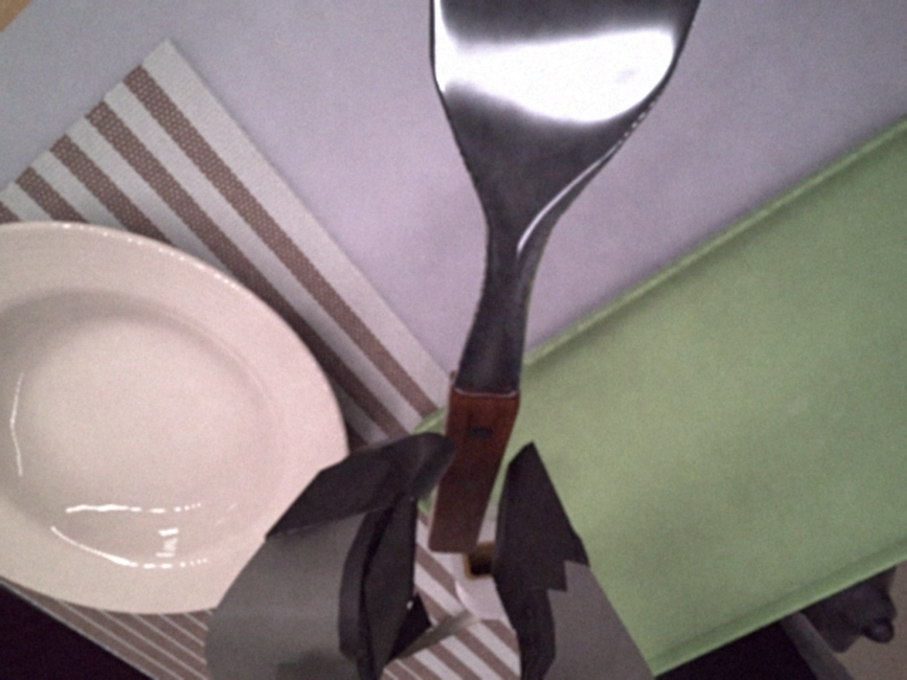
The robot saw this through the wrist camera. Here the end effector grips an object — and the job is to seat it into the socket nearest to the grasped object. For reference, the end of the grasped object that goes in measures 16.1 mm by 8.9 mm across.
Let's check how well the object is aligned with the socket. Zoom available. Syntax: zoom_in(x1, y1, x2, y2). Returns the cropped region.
zoom_in(370, 430, 620, 680)
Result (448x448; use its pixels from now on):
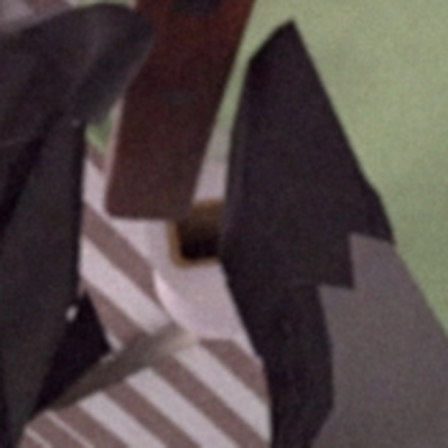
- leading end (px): x=145, y=199
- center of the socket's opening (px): x=215, y=231
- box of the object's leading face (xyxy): [108, 175, 181, 224]
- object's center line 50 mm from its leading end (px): x=167, y=96
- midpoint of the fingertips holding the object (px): x=179, y=53
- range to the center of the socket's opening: 25.2 cm
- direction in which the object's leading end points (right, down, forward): [-0.07, 0.61, 0.79]
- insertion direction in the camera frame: [0.06, 0.64, 0.76]
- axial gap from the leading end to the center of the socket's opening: 70 mm
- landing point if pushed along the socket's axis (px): x=165, y=296
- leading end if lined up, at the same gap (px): x=212, y=119
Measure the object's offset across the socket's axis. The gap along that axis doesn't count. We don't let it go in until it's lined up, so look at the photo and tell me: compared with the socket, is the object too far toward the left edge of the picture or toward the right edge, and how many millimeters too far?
Toward the left edge, 14 mm
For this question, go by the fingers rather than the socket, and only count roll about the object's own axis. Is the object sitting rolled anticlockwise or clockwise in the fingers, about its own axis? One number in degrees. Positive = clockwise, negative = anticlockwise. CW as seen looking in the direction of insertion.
-2
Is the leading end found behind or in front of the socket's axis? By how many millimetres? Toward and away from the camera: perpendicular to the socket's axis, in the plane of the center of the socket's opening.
in front, 14 mm
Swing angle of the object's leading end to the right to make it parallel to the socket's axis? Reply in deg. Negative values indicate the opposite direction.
7
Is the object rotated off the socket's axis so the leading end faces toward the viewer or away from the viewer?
away
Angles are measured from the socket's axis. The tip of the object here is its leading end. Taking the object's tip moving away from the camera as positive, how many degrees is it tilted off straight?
3°
